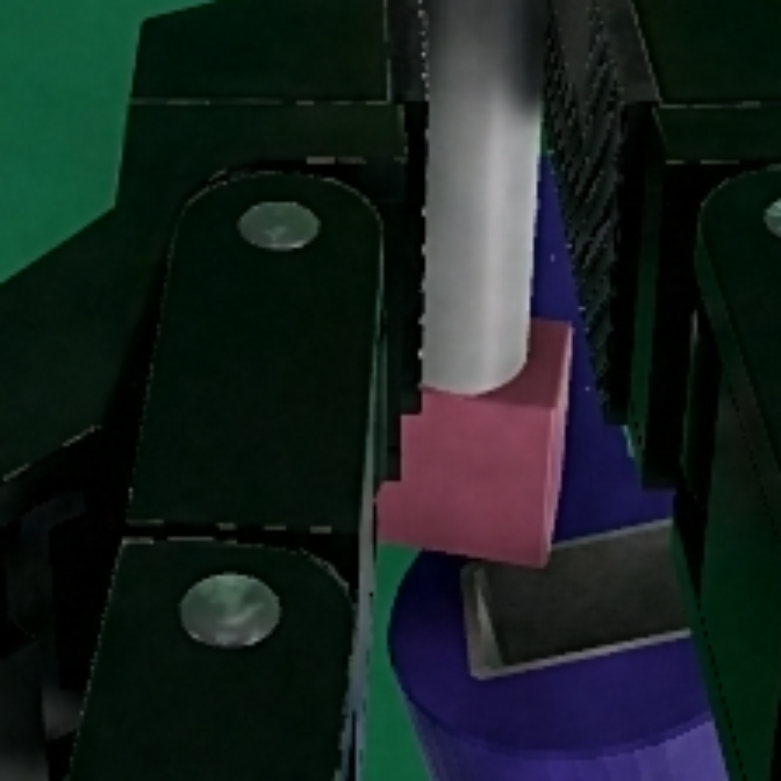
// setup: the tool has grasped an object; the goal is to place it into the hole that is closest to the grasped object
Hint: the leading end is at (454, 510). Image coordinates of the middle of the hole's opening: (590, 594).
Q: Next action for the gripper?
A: Tilt the object's rear end 14° left and 10° farther from the camera, pivoting on its leading end. Twist it 14° counterclockwise, as seen from its rear end. Move the object 8.5 mm right and 5.1 mm closer to the camera. Then slide it straight in.
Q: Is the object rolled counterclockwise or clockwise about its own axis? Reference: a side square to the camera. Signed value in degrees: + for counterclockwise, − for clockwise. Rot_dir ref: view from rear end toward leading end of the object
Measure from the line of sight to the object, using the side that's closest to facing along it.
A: -7
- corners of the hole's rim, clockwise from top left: (474, 567), (691, 520), (716, 622), (485, 671)
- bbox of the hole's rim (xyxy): [474, 520, 716, 671]
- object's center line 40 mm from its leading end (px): (469, 121)
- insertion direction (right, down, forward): [0.28, 0.86, 0.42]
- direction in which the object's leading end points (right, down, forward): [0.02, 0.82, 0.57]
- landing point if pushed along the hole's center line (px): (477, 582)
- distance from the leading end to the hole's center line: 9.9 mm
